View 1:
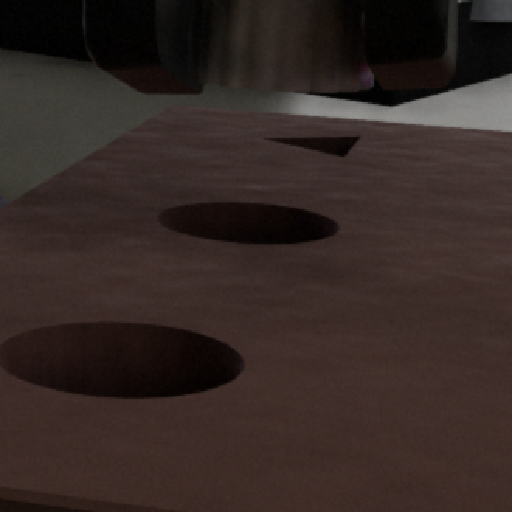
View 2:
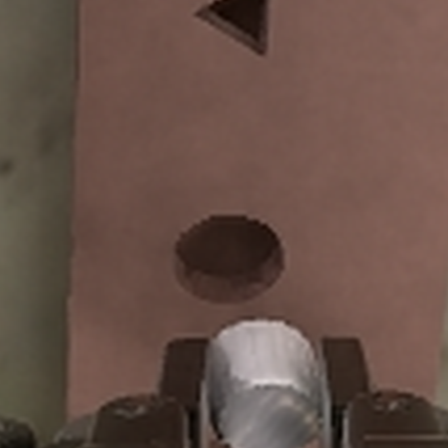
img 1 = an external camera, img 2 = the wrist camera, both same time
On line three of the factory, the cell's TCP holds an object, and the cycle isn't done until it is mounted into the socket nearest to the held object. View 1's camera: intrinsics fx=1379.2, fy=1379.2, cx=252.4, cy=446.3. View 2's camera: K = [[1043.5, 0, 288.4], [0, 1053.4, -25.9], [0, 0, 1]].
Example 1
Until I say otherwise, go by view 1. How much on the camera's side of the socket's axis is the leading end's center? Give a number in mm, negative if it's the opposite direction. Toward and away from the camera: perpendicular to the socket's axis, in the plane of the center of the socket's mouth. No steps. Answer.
10.5

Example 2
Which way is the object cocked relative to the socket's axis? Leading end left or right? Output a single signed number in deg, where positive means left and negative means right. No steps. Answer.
0

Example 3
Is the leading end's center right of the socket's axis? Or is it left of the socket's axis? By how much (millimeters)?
2.5 mm right

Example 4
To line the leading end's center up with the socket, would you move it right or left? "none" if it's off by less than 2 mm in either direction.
left

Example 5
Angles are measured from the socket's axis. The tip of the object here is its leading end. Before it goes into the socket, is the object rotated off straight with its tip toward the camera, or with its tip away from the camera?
It's rotated with its tip toward the camera.

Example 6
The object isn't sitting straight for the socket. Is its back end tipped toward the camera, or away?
Away
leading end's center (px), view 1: [278, 81]
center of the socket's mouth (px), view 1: [248, 222]
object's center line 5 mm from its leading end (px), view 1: [280, 28]
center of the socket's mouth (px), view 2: [227, 260]
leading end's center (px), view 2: [258, 363]
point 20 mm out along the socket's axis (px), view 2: [235, 320]
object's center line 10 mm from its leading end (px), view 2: [263, 398]
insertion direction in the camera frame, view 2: [-0.12, -0.23, 0.97]
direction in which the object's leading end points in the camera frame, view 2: [-0.11, -0.18, 0.98]
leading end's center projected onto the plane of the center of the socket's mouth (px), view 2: [250, 309]
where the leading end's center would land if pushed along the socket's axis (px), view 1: [270, 248]
